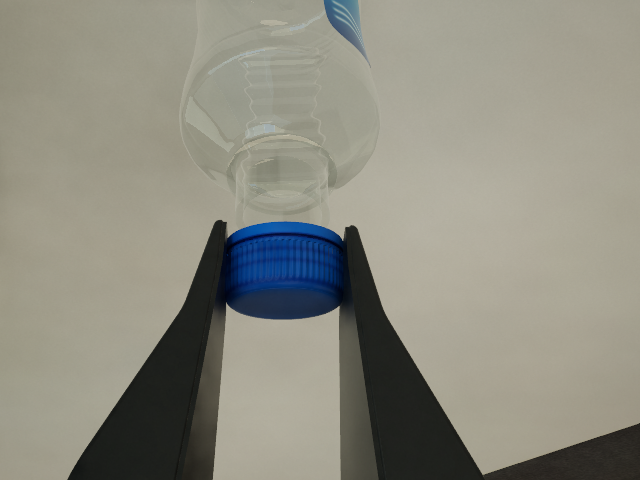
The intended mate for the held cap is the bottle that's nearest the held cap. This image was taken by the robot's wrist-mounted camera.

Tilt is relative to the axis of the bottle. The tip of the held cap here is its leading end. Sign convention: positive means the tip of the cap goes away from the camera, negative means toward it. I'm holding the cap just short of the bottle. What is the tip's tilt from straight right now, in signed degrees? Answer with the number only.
-17
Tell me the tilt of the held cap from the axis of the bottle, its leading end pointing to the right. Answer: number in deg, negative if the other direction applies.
+1
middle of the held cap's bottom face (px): (284, 245)
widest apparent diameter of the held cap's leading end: 119 px
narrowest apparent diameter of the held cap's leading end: 45 px
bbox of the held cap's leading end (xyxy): [224, 221, 343, 266]
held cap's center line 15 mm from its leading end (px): (284, 299)
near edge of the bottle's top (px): (282, 184)
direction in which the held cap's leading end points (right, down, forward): [-0.03, -0.92, 0.39]
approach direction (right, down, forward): [-0.05, -0.76, 0.65]
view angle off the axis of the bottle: 48 degrees
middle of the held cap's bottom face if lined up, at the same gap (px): (283, 245)
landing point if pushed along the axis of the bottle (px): (284, 218)
